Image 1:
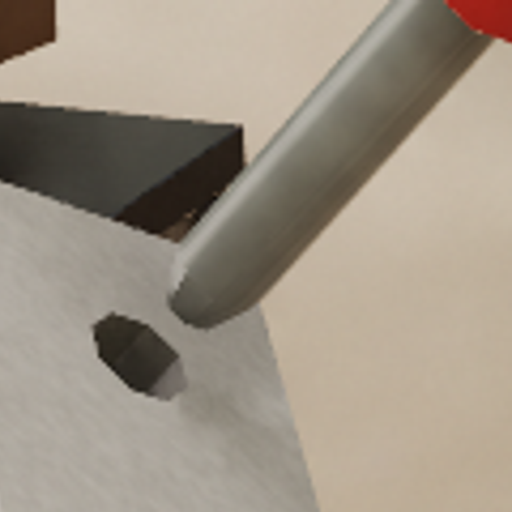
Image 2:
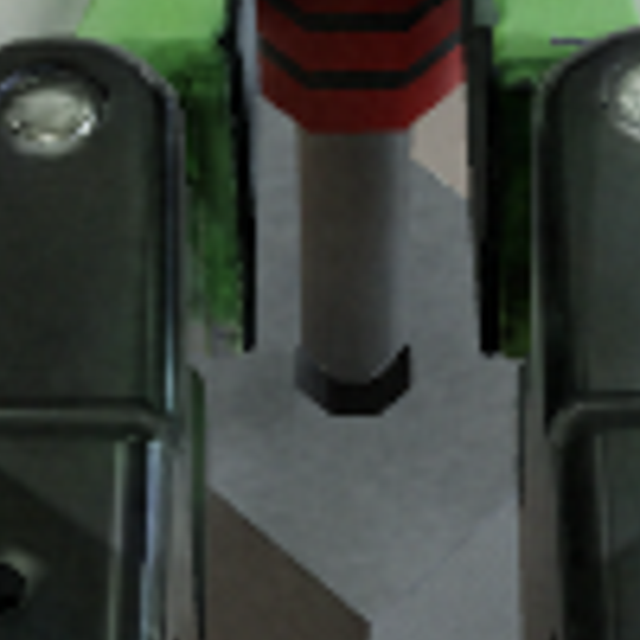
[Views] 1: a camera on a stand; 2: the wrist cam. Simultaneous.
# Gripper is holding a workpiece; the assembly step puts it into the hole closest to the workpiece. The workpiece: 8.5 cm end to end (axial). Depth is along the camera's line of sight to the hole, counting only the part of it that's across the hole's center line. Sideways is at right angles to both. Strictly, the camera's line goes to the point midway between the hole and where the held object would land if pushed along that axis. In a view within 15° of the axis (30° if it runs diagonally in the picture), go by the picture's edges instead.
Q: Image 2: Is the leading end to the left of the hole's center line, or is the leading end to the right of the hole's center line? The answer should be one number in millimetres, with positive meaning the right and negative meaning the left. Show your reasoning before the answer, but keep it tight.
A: Leading end at x=353, y=359, hole at x=354, y=367
Gap along the axis ≈ 5.4 mm
Pushed straight in, it lands at x=351, y=391
Its miss has a component of 1.3 px to the left
Scale that way ≈ 12.48 px/mm
Offset = 1.3 / 12.48 = 0.1 mm
Final answer: -0.1
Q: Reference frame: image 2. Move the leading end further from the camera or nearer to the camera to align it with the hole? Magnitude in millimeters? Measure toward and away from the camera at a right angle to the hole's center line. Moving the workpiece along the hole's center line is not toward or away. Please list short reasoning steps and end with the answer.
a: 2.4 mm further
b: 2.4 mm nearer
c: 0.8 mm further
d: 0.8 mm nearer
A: Image 2: leading end at x=353, y=359, hole at x=354, y=367
Image 1: leading end at x=189, y=308, hole at x=139, y=356
Let g be the gap along the axis, d the offset away from image 2's camera, and s the offset to the right in image 2
s ≈ -0.1 mm
In image 2 it looks 0.6 mm out along the axis: 0.49 g + 0.87 d = 0.6
In image 1 it looks 5.8 mm out along the axis: 0.85 g - 0.52 d + 0.1 s = 5.8
Solving: g = 5.4 mm, d = -2.4 mm
Final answer: a
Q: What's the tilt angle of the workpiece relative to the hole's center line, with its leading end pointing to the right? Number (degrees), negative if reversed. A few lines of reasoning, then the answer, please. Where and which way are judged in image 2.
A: Leading end at x=353, y=359
30 mm back along its center line: x=354, y=142
If it were straight, that would be at x=363, y=157
The difference has a component of 9.6 px to the left
At about 14.3 px/mm, that's 9.6 / 14.3 = 0.7 mm
Its tail end leans asin(0.7 / 30) = 1° that way, so its leading end points to the right
Final answer: 1
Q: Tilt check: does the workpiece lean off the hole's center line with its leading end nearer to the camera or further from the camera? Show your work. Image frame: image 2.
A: If it were straight, the workpiece would be seen about 29° from end-on
It's seen about 32° from end-on
Its tail end leans 32 - 29 = 3° further from the camera, so its leading end points nearer to the camera
Final answer: nearer
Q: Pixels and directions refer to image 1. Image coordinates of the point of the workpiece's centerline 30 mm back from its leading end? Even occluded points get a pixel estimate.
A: x=398, y=71
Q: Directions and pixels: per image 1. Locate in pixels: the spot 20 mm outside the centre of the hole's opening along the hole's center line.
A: x=274, y=198
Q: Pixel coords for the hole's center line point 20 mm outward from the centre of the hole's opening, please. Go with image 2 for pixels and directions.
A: x=360, y=242
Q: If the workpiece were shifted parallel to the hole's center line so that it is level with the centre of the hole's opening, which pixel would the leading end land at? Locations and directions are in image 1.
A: x=153, y=350
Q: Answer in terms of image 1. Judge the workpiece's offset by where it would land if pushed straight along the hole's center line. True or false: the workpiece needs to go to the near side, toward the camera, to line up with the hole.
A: True
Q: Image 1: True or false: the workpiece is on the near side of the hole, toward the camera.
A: False
